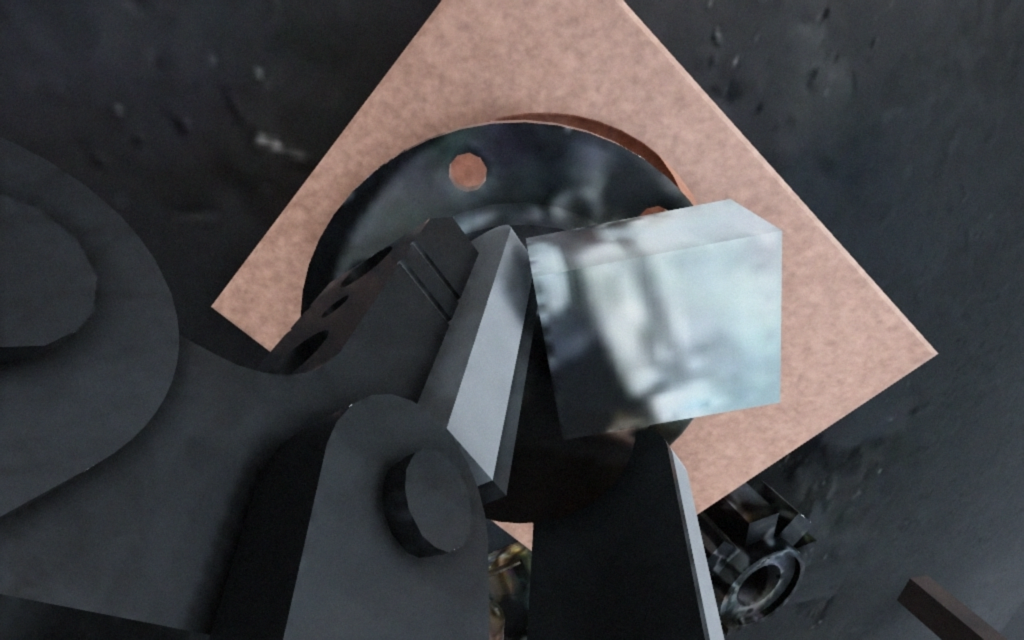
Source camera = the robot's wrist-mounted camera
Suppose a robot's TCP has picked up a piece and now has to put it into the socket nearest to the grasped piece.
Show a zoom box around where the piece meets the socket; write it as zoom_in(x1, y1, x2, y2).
zoom_in(140, 0, 760, 620)
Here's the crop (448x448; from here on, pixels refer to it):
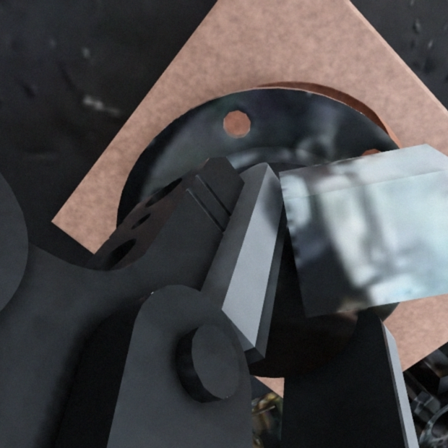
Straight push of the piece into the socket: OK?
No. Tilt the piece's back end 6.1 degrees left, pivoting on its leading end. Shift the piece 3.5 mm right and 2.9 mm farther from the camera. Then guide it straight in.
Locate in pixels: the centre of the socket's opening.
[288, 210]
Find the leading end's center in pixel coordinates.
[271, 241]
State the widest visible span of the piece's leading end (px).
298 px
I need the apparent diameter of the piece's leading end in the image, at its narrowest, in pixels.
268 px
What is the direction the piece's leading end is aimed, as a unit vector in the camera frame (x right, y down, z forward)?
[-0.03, -0.42, 0.91]
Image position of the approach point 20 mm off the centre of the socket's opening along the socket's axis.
[286, 238]
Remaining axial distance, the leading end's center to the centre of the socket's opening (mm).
28.6 mm
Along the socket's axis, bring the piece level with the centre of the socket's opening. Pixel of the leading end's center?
[278, 200]
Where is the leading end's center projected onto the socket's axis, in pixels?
[284, 254]
